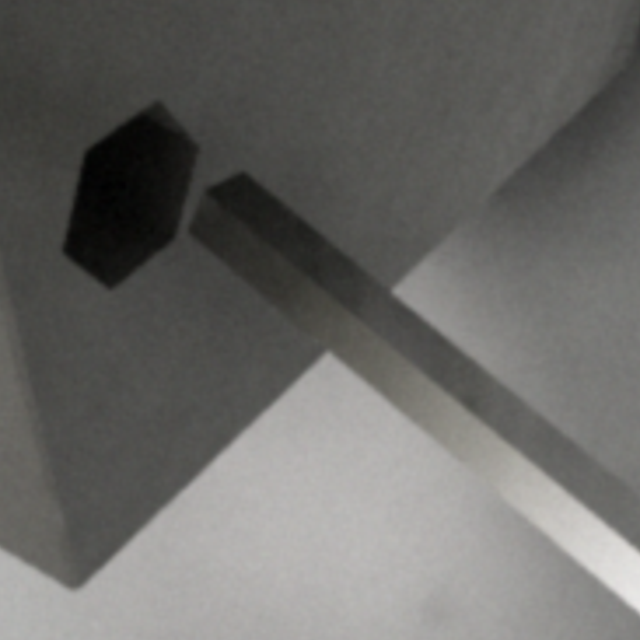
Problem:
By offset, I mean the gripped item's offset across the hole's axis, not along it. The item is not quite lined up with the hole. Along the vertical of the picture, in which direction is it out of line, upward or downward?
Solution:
Upward

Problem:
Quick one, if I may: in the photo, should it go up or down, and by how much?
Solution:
Down, 2 mm

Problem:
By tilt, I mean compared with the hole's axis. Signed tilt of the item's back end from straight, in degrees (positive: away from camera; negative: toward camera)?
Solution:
-9.8°

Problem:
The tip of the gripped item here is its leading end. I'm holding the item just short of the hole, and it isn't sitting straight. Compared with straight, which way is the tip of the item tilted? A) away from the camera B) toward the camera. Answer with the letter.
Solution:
A

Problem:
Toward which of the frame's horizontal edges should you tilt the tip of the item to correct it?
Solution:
Toward the bottom edge

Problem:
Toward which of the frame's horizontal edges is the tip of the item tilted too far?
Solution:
Toward the top edge

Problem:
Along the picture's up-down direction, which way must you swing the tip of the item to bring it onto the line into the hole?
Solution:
Downward

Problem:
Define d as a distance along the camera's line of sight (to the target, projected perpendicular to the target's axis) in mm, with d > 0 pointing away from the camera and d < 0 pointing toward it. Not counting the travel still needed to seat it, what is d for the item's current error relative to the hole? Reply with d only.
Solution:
2

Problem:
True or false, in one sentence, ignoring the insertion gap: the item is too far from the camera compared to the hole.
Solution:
True, it is too far from the camera.
